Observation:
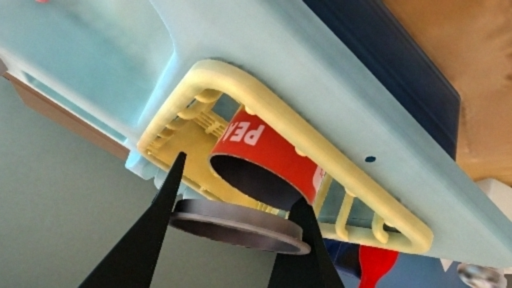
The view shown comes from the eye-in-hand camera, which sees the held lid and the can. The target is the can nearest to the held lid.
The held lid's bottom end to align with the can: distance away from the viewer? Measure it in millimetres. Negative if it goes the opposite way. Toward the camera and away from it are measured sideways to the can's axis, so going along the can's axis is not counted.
18.2
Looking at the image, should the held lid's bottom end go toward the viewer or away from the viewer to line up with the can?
Away
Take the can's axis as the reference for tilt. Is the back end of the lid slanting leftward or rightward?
It slants rightward.
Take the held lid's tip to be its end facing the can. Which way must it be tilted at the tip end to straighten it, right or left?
right
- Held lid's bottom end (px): (239, 218)
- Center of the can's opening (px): (257, 185)
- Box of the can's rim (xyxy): [210, 153, 307, 212]
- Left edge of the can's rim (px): (210, 159)
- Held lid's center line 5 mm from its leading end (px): (236, 230)
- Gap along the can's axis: 23.6 mm
